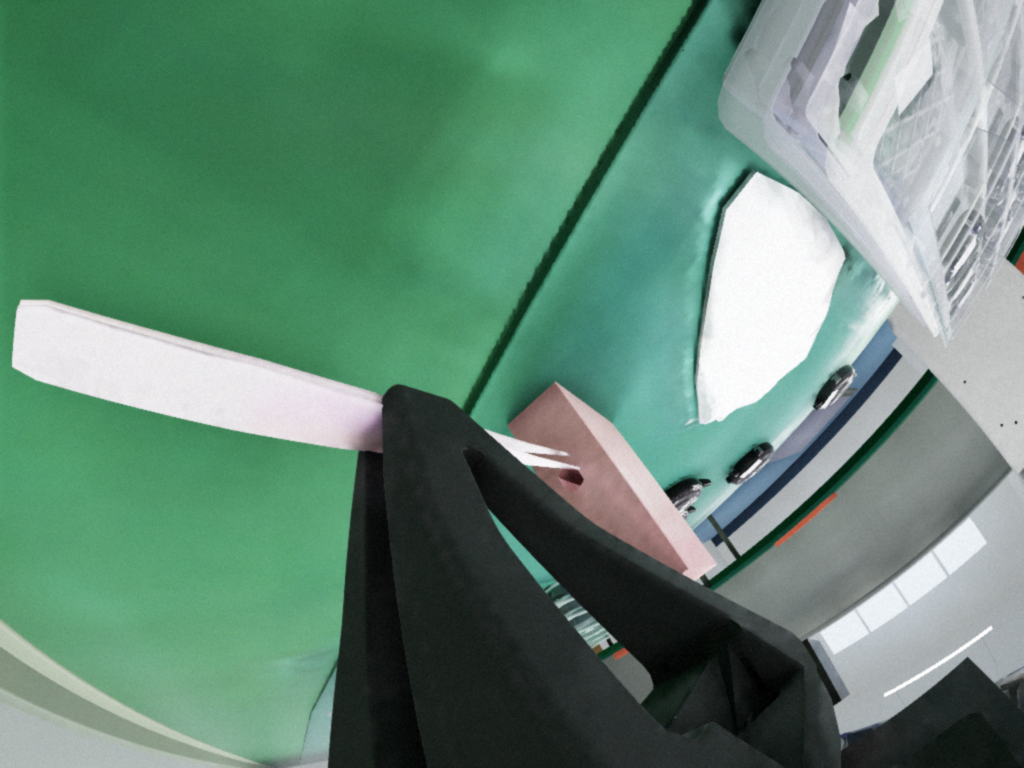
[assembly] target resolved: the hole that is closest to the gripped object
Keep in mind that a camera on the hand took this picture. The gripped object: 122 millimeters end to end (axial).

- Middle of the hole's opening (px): (570, 478)
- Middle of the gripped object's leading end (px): (573, 461)
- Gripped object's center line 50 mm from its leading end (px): (445, 439)
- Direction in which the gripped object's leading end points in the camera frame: [0.59, 0.22, 0.78]
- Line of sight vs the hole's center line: 28°
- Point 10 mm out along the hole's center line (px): (553, 472)
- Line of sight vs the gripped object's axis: 29°
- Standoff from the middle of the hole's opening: 1 mm
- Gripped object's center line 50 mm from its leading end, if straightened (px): (456, 407)
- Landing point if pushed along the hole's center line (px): (575, 462)
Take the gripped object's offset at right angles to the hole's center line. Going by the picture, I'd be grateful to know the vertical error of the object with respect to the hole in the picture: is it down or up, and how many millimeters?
Up, 5 mm
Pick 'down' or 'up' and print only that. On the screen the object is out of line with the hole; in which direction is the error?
up
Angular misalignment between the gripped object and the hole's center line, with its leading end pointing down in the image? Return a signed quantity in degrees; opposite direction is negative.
-7
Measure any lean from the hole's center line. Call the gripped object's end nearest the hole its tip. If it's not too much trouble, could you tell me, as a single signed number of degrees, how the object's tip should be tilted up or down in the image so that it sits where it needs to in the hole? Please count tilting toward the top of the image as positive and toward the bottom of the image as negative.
-7°
